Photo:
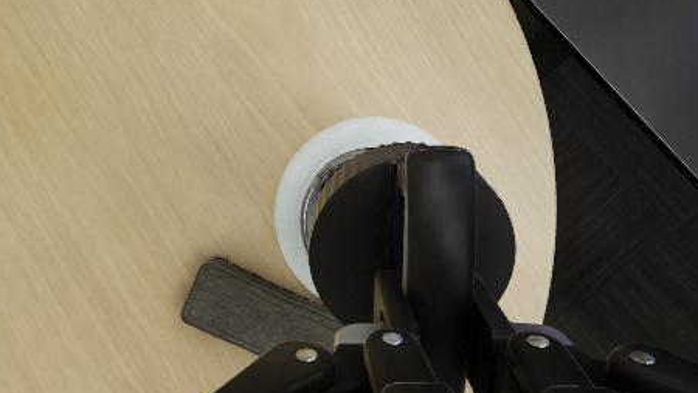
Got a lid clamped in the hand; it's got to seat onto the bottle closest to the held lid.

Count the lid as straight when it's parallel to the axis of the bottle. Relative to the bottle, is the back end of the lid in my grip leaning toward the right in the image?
Yes
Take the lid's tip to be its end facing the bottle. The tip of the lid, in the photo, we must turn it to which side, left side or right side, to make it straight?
right
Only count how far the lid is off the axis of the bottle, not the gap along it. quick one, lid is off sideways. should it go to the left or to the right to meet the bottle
to the left
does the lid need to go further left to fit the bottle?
yes
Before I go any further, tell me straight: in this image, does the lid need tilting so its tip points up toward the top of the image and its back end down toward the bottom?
No
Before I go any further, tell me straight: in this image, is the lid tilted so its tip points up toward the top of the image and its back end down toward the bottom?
Yes
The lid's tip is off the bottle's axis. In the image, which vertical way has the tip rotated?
Up
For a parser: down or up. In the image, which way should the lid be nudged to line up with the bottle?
up
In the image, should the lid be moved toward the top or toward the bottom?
Top
